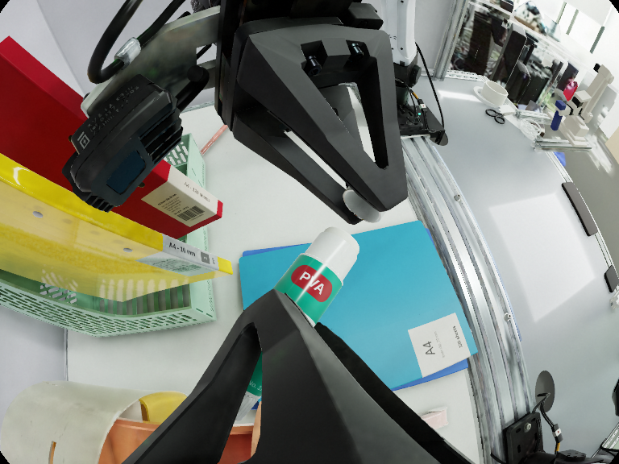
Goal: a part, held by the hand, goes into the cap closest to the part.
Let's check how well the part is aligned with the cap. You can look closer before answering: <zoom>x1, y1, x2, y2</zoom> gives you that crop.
<zoom>230, 140, 420, 330</zoom>
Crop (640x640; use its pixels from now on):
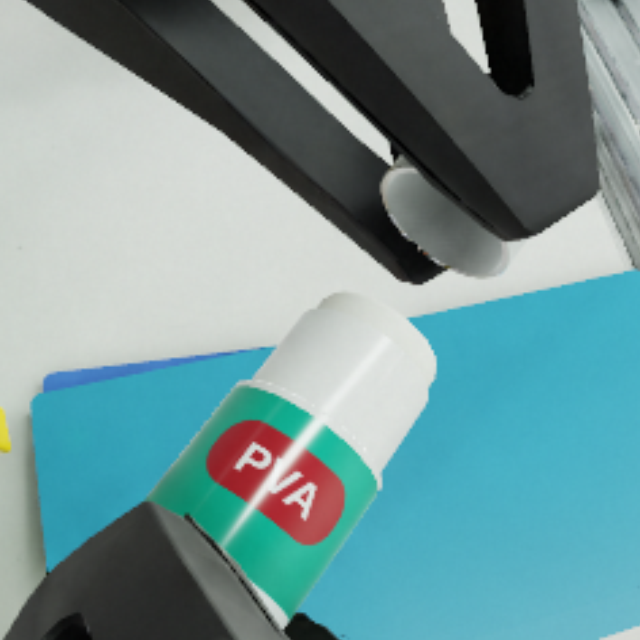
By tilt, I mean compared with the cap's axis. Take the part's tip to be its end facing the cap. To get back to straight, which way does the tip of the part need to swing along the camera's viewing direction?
Toward the camera
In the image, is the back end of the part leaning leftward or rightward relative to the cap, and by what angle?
Rightward, 2.5°
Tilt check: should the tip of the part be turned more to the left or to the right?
right
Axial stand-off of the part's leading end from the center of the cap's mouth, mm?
18.8 mm
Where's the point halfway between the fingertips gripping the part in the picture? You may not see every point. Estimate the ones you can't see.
(188, 603)
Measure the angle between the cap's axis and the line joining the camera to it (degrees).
60.0
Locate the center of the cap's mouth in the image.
(443, 224)
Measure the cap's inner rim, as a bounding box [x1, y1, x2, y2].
[387, 172, 503, 273]
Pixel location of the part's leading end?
(380, 335)
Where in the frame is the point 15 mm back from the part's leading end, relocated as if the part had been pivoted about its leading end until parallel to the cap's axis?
(301, 435)
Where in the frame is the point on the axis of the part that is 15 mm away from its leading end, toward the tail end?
(308, 436)
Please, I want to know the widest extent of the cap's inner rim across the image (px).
139
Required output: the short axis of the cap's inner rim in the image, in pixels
69
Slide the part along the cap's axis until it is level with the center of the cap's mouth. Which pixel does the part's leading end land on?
(466, 225)
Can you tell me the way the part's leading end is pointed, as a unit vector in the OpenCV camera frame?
[0.57, -0.71, 0.40]
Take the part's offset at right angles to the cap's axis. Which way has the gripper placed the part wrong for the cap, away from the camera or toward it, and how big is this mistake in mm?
Toward the camera, 3.5 mm.
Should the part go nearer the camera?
No
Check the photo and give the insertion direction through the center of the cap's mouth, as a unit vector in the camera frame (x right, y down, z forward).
[0.62, -0.72, 0.32]
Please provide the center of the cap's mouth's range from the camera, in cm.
11.3 cm
